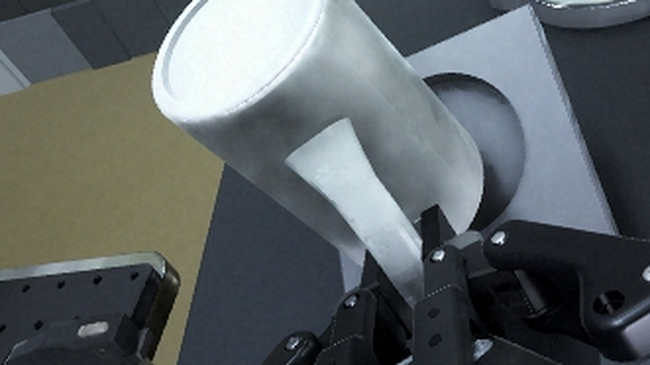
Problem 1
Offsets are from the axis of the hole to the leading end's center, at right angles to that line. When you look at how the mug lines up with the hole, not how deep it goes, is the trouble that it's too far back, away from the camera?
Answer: Yes

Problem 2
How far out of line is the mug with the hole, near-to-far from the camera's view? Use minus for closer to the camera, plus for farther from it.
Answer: +5.1 mm

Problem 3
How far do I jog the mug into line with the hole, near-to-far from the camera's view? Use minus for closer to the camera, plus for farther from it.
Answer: -5.1 mm

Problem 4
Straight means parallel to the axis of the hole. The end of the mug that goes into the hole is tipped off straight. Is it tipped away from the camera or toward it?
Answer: toward

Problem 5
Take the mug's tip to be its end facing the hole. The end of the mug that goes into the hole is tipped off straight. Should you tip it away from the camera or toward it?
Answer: away

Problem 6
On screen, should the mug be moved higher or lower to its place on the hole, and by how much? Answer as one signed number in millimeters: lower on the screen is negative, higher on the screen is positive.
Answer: +23.1 mm

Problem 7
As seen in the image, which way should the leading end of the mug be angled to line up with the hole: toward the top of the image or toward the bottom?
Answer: top

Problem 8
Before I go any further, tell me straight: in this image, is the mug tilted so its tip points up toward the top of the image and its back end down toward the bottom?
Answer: No

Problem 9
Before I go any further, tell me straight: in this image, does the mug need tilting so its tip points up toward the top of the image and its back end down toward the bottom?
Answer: Yes
